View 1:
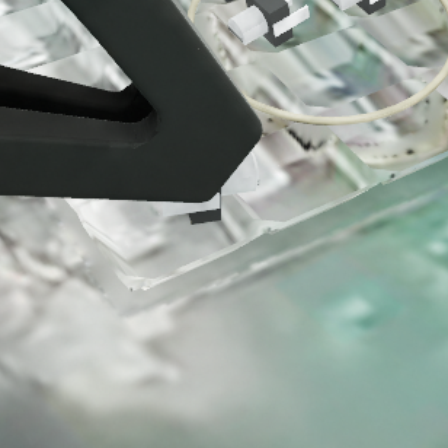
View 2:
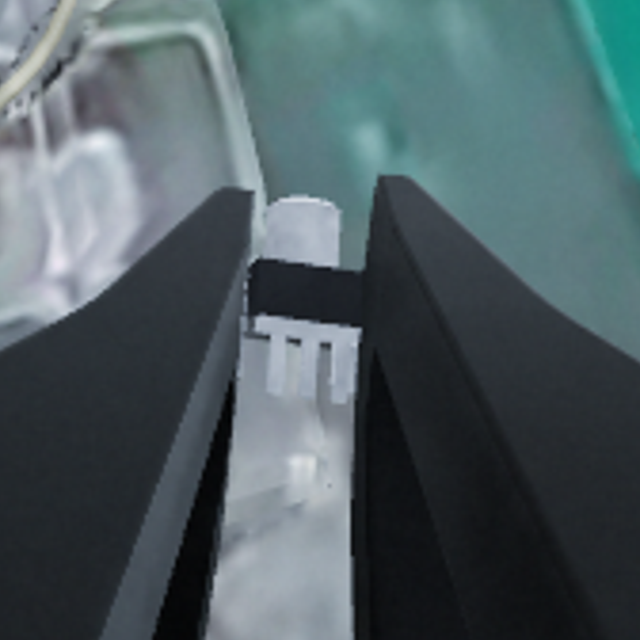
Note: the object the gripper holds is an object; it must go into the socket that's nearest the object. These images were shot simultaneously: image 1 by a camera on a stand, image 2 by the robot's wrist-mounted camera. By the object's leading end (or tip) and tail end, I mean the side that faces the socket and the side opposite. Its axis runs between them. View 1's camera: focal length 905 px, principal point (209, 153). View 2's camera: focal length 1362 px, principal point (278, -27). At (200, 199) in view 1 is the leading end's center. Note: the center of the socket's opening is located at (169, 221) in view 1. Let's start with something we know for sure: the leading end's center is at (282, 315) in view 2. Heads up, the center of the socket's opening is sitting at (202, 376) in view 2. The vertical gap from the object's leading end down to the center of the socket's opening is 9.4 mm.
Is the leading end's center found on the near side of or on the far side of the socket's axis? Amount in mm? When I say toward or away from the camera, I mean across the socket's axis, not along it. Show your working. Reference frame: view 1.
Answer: View 1: leading end at (200, 199), socket at (169, 221)
View 2: leading end at (282, 315), socket at (202, 376)
Let g be the gap along the axis, d the offset away from view 1's camera, and s the offset to the right in view 1
s ≈ 4.9 mm
In view 1 it looks 3.2 mm out along the axis: 0.66 g + 0.75 d - 0.02 s = 3.2
In view 2 it looks 8.5 mm out along the axis: 0.27 g - 0.62 d + 0.74 s = 8.5
Solving: g = 9.3 mm, d = -3.8 mm
So: near side, 3.8 mm
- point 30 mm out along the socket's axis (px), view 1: (165, 81)
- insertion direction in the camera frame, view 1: [-0.01, 0.71, 0.70]
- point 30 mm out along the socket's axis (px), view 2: (295, 310)
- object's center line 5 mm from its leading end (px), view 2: (298, 304)
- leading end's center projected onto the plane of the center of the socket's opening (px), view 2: (254, 335)
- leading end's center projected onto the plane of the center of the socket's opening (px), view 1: (199, 238)
